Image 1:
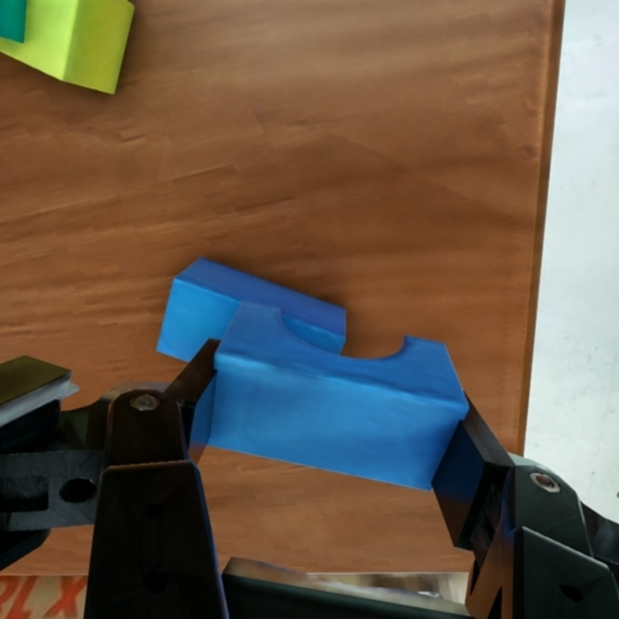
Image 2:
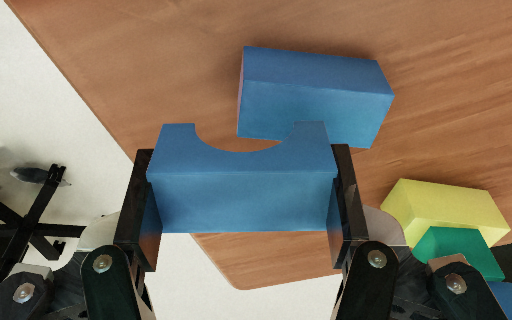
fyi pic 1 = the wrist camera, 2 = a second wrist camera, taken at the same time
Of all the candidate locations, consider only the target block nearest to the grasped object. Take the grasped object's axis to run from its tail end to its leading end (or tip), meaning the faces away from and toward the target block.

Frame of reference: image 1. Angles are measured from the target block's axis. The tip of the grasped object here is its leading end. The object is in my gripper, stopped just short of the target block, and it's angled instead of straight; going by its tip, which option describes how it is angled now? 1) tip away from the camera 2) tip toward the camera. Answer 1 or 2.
2
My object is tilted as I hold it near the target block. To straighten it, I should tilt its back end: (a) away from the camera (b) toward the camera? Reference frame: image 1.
b
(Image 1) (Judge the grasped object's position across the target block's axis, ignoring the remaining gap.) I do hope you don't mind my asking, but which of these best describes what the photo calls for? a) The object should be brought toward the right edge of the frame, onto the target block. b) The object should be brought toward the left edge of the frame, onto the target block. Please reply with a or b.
b
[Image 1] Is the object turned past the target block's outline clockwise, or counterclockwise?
counterclockwise
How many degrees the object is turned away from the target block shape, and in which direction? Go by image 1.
8° counterclockwise
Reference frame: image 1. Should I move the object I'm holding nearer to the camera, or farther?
I should move it farther.
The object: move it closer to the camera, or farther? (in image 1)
Farther
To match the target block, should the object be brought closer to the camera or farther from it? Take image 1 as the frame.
Farther
